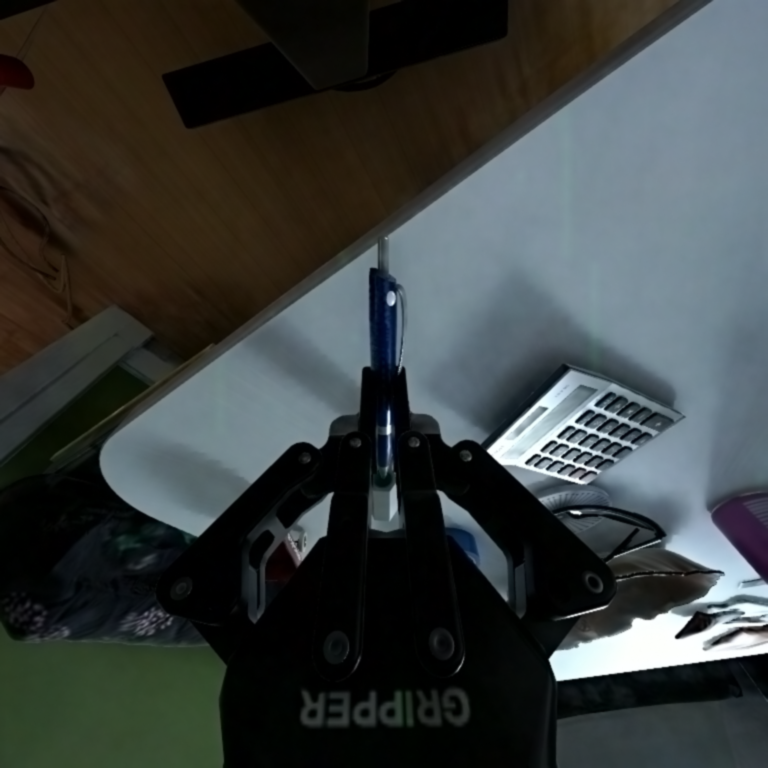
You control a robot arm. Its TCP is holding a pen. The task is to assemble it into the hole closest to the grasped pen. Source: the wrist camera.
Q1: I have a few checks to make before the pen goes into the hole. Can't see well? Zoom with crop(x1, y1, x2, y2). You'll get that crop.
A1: crop(340, 400, 440, 500)
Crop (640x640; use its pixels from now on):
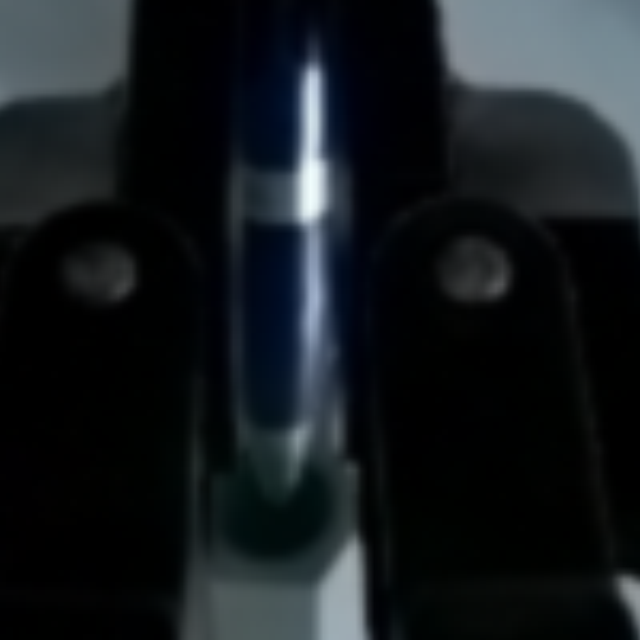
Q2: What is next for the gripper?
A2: Move the pen 0.7 mm left and 0.6 mm away from the camera. Then push it straight in.
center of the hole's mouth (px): [271, 503]
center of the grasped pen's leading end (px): [278, 493]
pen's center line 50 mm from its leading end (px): [277, 135]
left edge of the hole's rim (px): [211, 504]
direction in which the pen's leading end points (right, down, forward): [0.00, 0.78, 0.62]
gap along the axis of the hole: 2.6 mm
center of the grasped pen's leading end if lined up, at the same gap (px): [271, 488]
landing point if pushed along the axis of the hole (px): [278, 508]
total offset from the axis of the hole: 0.9 mm
